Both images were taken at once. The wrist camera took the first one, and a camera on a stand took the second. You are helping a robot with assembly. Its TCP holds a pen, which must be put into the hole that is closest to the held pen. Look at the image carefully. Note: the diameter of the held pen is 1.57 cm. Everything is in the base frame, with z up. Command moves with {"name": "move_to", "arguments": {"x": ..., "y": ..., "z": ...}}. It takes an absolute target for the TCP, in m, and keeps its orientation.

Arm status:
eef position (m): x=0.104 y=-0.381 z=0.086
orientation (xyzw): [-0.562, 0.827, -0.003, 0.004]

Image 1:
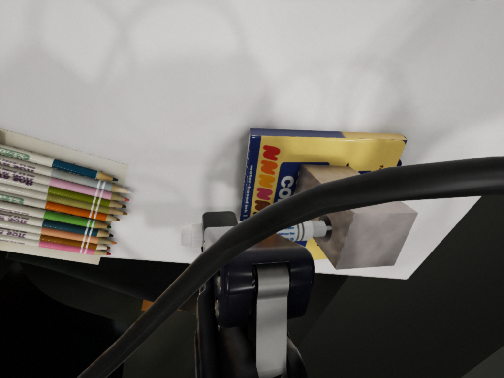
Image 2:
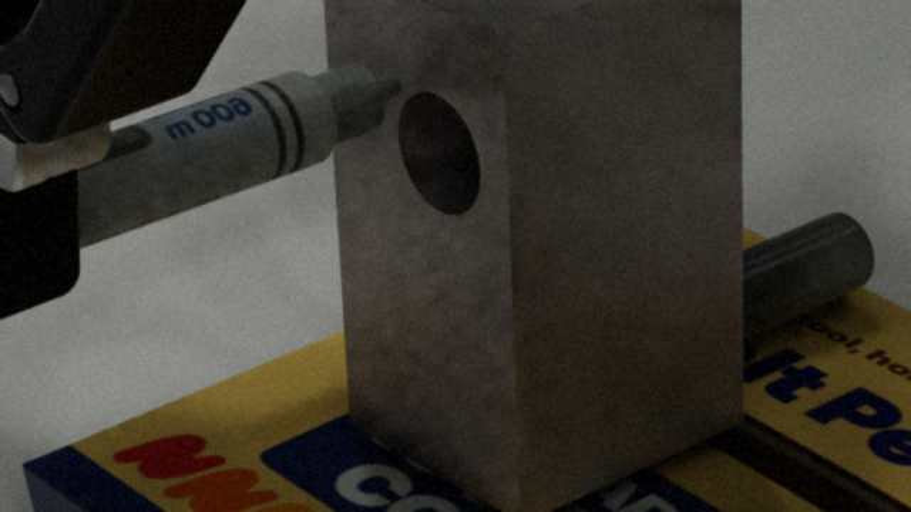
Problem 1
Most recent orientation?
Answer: [-0.562, 0.827, -0.003, 0.004]
